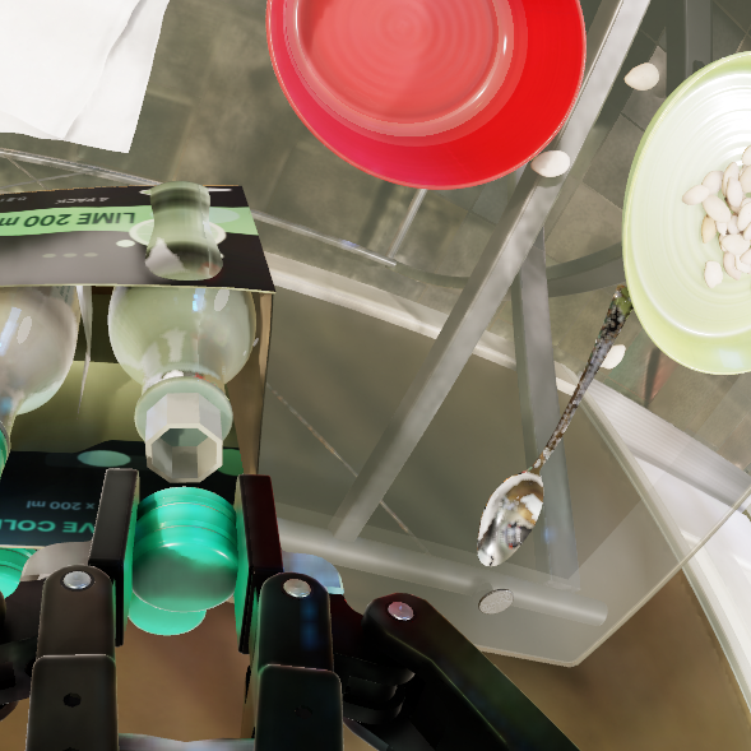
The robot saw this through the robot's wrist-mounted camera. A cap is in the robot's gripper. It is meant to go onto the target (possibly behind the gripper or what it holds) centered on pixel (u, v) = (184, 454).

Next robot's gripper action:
Move the cap 4.3 mm nearer to the camera. Then guide it straight on.
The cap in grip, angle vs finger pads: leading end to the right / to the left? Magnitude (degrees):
Left, 1°
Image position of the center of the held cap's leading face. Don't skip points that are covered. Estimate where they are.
(184, 525)
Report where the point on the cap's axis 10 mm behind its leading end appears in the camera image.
(184, 558)
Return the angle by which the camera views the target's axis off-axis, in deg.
39°
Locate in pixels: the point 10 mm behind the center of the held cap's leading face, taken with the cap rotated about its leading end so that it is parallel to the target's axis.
(184, 557)
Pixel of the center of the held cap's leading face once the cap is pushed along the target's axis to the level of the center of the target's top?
(184, 467)
